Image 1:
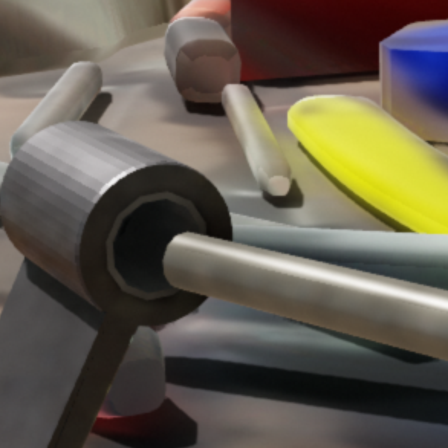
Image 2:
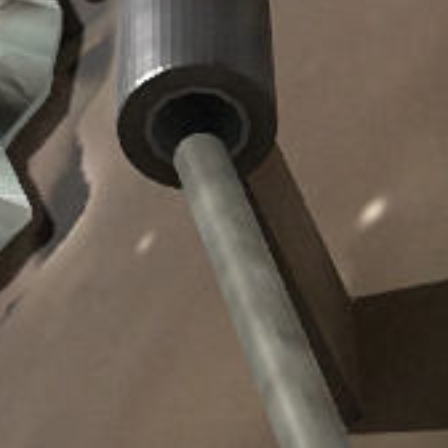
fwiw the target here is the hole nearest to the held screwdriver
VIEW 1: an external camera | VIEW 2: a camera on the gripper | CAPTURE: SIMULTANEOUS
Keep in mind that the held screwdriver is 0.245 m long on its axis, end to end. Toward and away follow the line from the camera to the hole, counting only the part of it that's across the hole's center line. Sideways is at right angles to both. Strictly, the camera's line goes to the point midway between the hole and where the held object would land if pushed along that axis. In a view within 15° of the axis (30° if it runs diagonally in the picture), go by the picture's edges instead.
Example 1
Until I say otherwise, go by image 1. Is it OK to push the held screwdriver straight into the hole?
No. Swing the held screwdriver's back end 12° toward the bottom of the picture and 12° toward the viewer, pivoting on its leading end. Then push it straight in.

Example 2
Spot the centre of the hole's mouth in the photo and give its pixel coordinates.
(157, 246)

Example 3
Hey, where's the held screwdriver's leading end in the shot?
(184, 260)

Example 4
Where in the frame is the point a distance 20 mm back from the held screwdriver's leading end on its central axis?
(362, 304)

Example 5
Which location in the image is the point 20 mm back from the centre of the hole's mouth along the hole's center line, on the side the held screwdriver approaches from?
(269, 312)

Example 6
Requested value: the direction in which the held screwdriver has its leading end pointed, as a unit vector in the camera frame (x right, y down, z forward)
[-0.52, -0.11, 0.85]

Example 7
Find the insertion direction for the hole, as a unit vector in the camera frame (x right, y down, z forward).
[-0.26, -0.20, 0.94]

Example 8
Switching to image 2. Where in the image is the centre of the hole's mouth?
(197, 128)

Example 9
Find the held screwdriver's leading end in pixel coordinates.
(200, 157)

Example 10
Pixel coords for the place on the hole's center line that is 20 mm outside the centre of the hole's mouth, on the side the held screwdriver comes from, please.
(201, 264)

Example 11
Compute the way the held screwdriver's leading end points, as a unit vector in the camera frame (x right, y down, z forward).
[-0.16, -0.36, 0.92]

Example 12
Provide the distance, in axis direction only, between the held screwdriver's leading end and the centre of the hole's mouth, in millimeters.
4.7 mm

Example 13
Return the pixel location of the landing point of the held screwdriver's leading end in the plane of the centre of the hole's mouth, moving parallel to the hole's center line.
(199, 127)

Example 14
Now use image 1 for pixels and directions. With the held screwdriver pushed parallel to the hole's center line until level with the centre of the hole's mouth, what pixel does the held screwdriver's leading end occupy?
(159, 246)
